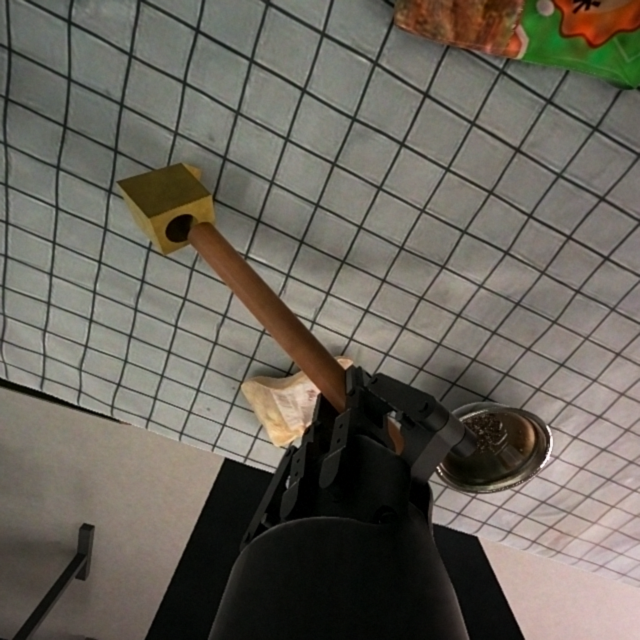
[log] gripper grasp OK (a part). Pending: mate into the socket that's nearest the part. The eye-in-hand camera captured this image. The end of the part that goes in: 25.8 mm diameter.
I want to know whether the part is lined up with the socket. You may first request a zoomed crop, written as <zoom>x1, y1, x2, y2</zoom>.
<zoom>120, 180, 280, 340</zoom>
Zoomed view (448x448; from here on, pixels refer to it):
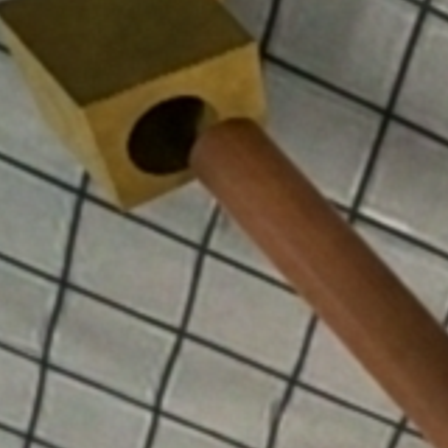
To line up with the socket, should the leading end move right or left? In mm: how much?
8.7 mm left
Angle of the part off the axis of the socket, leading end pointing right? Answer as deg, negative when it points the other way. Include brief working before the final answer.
Leading end at (226, 149)
50 mm back along its center line: (327, 261)
If it were straight, that would be at (328, 260)
The difference has a component of 1.3 px left
At about 3.32 px/mm, that's 1.3 / 3.32 = 0.4 mm
Its back end leans asin(0.4 / 50) = 0° that way
Answer: 0
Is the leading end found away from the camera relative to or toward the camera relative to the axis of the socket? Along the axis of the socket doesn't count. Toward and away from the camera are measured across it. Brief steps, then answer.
Leading end at (226, 149), socket at (175, 136)
Gap along the axis ≈ 0.0 mm
Pushed straight in, it lands at (227, 149)
Its miss has a component of 42.1 px away from the camera
Scale that way ≈ 2.38 px/mm
Offset = 42.1 / 2.38 = 17.7 mm
Answer: away
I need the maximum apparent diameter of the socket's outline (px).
100
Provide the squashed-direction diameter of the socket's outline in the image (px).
72
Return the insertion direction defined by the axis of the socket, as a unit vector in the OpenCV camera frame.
[-0.68, -0.72, 0.15]
